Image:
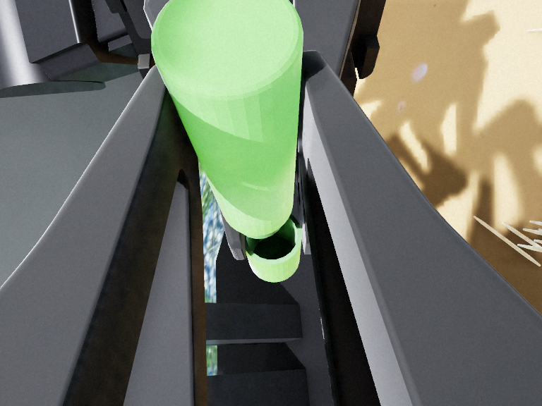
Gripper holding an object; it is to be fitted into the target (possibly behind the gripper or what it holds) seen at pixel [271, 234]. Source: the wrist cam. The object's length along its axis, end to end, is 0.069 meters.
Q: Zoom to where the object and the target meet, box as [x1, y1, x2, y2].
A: [170, 50, 410, 290]
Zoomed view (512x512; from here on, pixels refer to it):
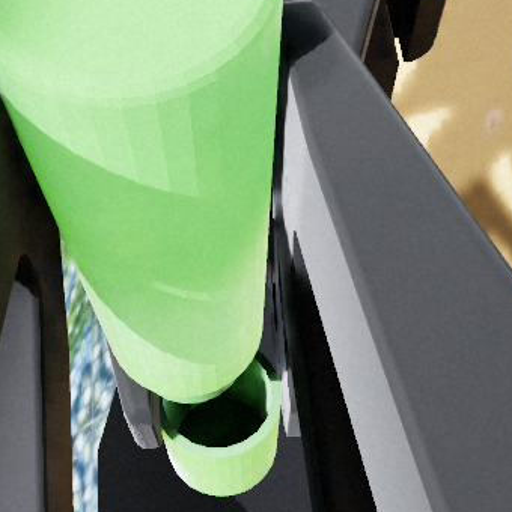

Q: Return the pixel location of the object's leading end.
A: (189, 350)

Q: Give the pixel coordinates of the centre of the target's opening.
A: (217, 395)

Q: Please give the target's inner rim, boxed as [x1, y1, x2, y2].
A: [163, 345, 271, 447]

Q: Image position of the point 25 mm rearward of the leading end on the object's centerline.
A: (175, 272)

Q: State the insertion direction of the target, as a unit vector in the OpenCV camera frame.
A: [0.04, 0.42, 0.91]

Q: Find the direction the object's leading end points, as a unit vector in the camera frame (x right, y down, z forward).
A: [0.03, 0.36, 0.93]

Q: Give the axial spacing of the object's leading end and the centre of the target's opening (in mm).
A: 13.4

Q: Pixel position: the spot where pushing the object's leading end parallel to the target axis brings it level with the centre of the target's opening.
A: (195, 386)

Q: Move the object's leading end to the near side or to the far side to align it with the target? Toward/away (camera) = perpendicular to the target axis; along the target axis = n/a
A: Near side

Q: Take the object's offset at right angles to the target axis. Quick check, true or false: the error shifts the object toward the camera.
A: False

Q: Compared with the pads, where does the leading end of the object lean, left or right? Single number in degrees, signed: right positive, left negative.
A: -0.1

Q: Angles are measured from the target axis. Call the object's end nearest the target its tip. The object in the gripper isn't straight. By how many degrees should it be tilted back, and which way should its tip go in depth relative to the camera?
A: 3.8°, tip toward the camera

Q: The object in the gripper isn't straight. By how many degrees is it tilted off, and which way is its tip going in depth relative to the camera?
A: 3.8°, tip away from the camera
